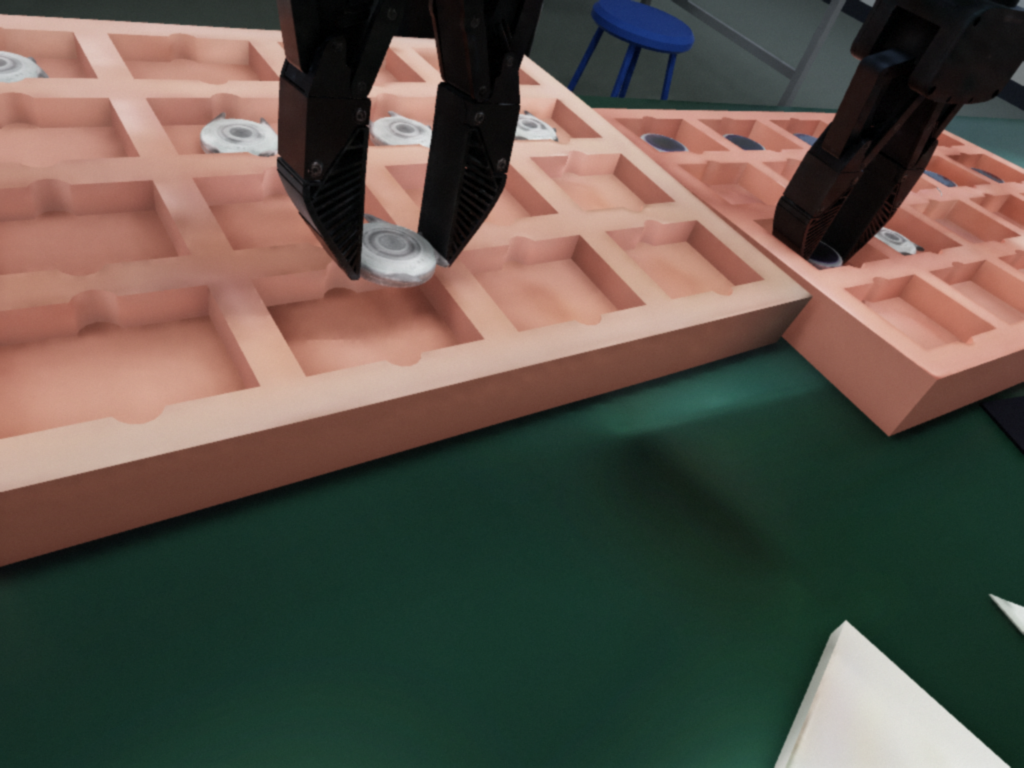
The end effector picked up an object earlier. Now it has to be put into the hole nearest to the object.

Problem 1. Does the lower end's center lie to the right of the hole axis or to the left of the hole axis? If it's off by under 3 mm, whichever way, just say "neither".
Right

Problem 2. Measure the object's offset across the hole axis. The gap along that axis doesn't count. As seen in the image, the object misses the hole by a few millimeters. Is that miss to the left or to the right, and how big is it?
To the right, 5 mm

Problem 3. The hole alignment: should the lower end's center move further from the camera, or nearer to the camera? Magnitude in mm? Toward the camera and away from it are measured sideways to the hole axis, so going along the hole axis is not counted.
Nearer, 24 mm

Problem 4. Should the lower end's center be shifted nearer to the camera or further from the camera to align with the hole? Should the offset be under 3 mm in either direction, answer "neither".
Nearer

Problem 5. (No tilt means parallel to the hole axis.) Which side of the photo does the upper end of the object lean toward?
The right.

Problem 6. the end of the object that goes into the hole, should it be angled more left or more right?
right

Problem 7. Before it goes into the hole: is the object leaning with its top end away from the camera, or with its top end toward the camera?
away

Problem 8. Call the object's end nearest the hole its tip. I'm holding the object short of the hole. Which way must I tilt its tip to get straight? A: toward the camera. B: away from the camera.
B

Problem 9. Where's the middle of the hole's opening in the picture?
[369, 310]

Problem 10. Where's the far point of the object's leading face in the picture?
[391, 238]

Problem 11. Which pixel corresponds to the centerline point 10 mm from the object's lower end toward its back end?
[391, 243]

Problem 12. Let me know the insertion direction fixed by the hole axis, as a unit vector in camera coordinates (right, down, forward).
[-0.25, 0.70, 0.67]

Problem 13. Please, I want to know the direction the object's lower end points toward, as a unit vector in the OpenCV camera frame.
[-0.28, 0.72, 0.63]

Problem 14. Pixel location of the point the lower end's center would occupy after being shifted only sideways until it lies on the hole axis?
[372, 292]

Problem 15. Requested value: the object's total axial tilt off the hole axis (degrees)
2.9°
